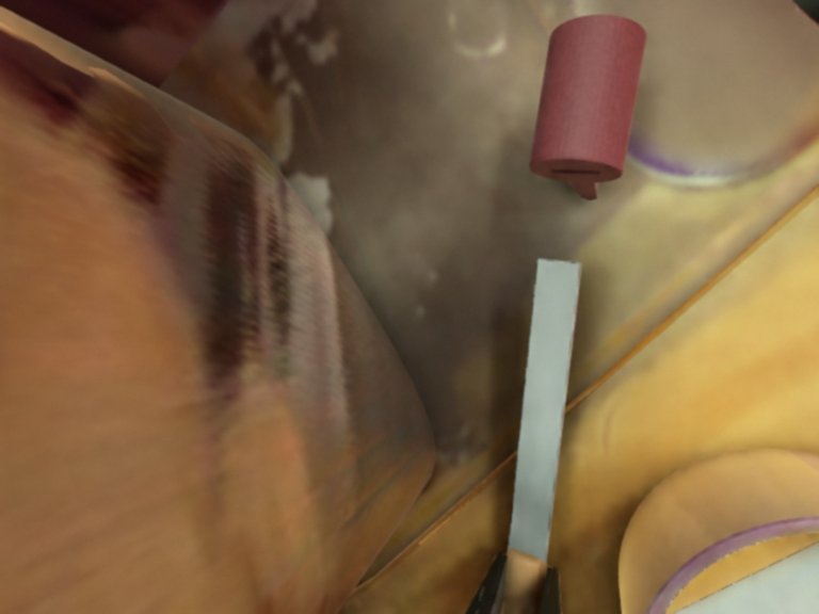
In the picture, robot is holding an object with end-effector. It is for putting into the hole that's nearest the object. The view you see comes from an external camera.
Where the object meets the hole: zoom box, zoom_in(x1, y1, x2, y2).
zoom_in(410, 110, 680, 380)
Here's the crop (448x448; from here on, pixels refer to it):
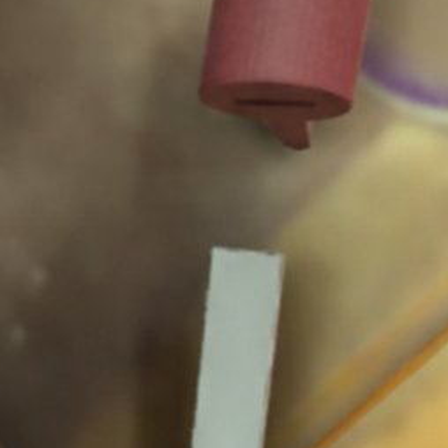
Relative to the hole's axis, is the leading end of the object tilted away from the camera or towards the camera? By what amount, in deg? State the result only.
Towards, 9°
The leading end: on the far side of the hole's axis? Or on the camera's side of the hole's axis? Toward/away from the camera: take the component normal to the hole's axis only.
Camera's side
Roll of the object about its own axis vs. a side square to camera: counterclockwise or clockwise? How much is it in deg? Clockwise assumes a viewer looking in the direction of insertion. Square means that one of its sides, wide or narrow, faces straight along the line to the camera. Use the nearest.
Counterclockwise, 12°
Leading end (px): [248, 250]
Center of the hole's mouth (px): [272, 103]
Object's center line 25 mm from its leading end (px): [231, 397]
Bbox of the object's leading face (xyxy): [210, 246, 286, 254]
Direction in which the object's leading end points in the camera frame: [0.06, -0.98, -0.19]
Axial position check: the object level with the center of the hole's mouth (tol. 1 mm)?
No
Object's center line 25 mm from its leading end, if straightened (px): [223, 400]
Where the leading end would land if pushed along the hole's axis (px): [273, 99]
